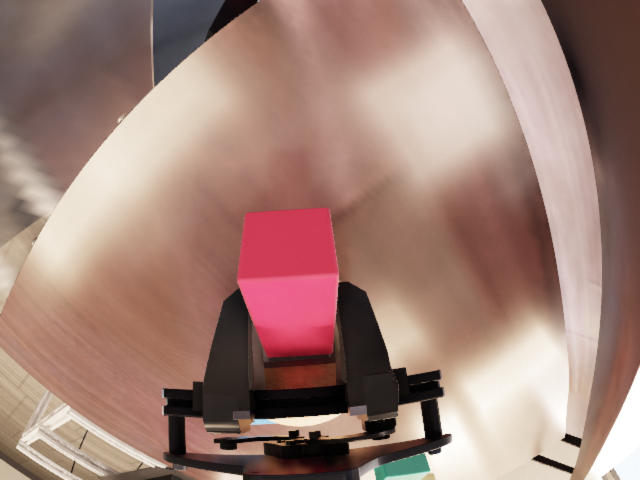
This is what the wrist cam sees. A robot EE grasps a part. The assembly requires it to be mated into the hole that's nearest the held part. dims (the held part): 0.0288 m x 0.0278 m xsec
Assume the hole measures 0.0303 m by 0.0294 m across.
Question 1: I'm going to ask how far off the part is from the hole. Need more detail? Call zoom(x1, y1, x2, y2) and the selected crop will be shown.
zoom(200, 180, 420, 400)
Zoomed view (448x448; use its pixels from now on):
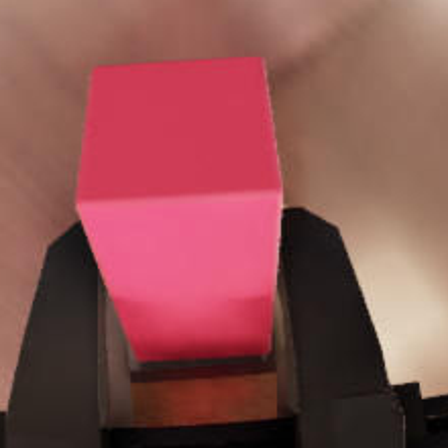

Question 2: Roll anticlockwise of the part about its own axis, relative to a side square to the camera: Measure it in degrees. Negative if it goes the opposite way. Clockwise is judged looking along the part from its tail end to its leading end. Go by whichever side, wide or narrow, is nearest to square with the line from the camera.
-5

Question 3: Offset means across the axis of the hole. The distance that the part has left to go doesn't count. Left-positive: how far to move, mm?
2 mm

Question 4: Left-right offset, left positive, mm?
-2 mm

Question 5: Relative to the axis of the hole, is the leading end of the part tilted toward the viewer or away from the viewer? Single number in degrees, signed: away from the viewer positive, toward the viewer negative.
5

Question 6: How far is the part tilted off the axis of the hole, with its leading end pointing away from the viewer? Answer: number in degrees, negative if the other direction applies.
5

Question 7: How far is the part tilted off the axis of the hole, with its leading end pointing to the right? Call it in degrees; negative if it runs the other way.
-1

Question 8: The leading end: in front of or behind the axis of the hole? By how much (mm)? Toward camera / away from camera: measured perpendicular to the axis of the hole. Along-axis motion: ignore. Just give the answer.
In front, 1 mm

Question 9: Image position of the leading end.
x=200, y=303

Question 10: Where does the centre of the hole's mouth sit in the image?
x=192, y=309

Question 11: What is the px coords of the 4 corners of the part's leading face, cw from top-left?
x=137, y=253, x=259, y=246, x=271, y=356, x=136, y=364

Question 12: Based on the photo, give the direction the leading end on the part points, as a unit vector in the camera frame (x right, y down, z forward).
[0.00, 0.67, 0.75]

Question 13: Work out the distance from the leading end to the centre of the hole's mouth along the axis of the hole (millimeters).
3 mm

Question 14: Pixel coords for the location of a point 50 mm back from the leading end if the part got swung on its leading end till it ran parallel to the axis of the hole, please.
x=175, y=146

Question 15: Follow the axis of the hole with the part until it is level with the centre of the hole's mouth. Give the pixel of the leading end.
x=201, y=309

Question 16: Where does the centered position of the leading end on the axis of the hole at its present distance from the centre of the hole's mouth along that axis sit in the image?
x=191, y=302
